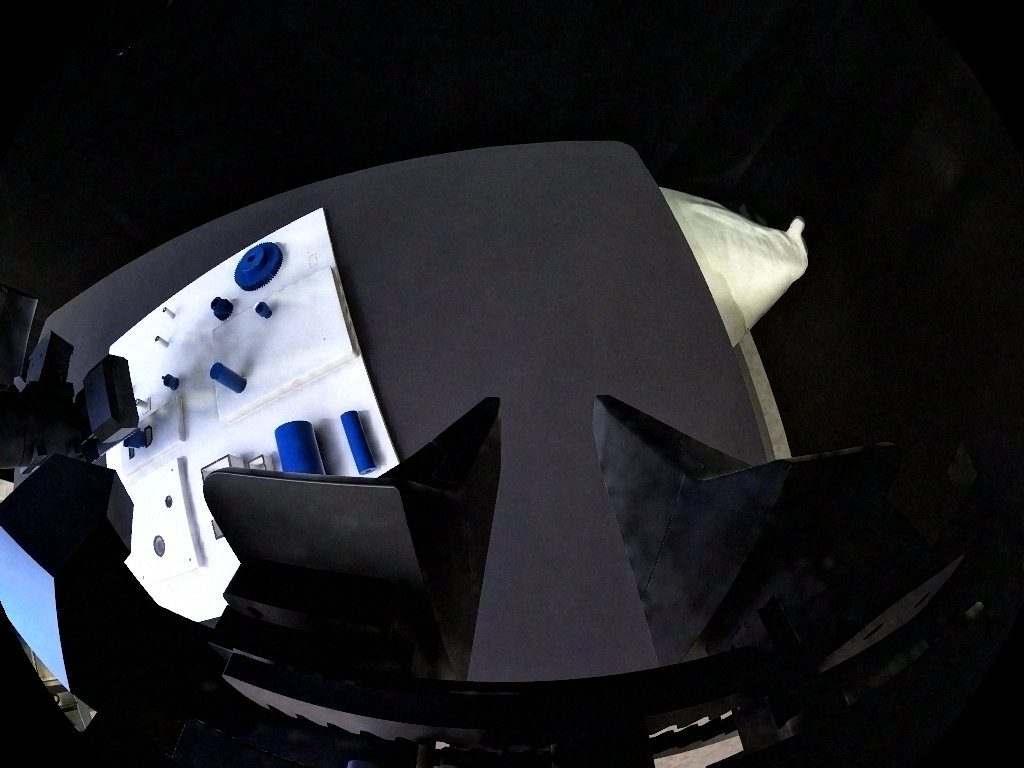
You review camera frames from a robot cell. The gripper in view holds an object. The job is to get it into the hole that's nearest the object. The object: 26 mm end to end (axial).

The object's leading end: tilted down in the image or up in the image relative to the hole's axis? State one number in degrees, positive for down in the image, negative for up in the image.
-5.8
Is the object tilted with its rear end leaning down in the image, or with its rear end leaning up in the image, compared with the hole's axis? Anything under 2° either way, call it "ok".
Down
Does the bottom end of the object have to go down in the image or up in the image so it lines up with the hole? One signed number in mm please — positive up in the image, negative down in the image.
6
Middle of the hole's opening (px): (148, 435)
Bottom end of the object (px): (143, 439)
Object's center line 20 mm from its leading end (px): (130, 437)
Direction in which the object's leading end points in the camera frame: [-0.06, 0.24, 0.97]
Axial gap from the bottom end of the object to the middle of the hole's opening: 5 mm
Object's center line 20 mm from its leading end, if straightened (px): (130, 434)
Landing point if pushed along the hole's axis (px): (146, 440)
